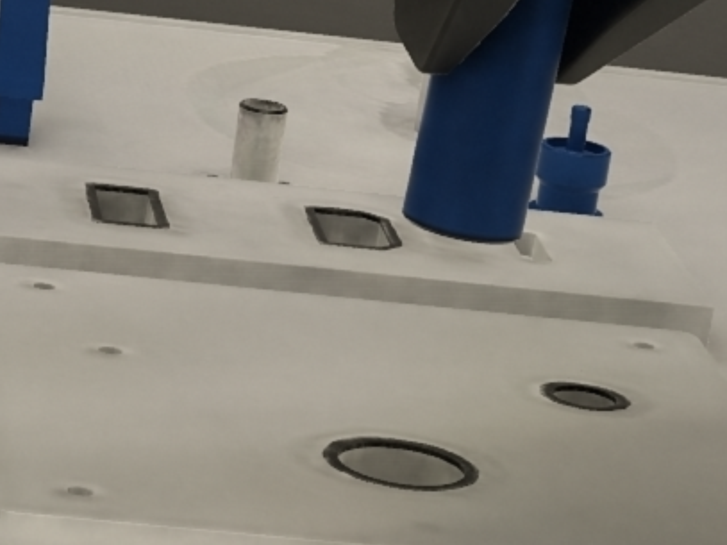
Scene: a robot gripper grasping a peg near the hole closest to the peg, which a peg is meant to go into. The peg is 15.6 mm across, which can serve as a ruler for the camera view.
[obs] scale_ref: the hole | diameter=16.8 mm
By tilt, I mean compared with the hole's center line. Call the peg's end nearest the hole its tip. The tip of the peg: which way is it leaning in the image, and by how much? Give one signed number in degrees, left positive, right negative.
3.1°
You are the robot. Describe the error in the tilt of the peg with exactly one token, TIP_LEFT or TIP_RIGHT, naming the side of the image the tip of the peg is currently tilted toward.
TIP_LEFT
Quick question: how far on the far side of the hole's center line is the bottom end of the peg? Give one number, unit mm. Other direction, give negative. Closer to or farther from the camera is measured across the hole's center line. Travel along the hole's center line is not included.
-5.3
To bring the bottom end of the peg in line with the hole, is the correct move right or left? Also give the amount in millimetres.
left, 3.0 mm
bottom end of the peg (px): (461, 227)
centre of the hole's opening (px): (401, 463)
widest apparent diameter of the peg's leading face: 122 px
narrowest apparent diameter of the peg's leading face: 27 px
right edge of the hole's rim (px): (465, 473)
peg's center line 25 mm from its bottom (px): (501, 37)
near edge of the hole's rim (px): (398, 483)
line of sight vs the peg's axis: 77.1°
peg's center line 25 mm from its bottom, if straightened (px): (490, 36)
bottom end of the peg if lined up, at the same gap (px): (439, 213)
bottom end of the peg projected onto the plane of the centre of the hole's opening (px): (422, 479)
